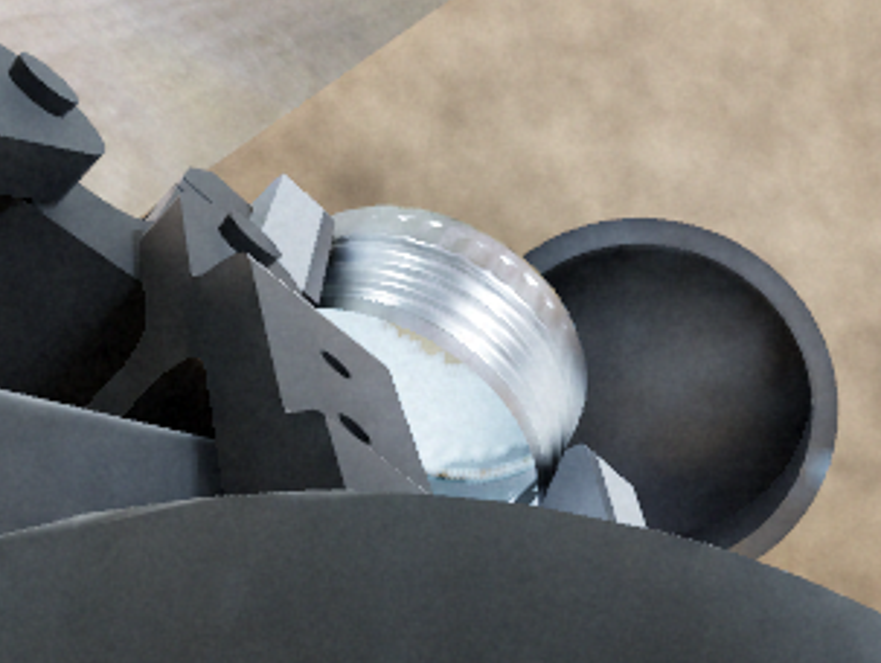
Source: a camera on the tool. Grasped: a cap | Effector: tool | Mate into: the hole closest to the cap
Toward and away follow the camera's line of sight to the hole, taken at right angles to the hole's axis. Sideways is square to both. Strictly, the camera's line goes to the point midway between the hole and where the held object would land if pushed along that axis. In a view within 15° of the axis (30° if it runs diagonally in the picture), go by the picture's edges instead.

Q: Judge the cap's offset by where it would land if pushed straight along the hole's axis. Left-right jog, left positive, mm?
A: -23.4 mm

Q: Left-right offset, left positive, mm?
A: 23.4 mm

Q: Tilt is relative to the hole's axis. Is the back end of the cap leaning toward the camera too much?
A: No

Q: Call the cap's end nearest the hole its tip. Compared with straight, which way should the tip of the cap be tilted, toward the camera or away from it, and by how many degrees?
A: Away from the camera, 24°
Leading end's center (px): (425, 346)
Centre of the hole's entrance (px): (642, 410)
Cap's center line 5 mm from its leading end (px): (410, 375)
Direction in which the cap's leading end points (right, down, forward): [0.26, -0.63, 0.73]
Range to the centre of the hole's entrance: 20.6 cm
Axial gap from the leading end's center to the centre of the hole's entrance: 7.3 mm
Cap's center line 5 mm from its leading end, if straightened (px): (416, 359)
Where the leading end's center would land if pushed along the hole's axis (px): (438, 329)
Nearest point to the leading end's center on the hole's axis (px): (636, 431)
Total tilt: 24 deg
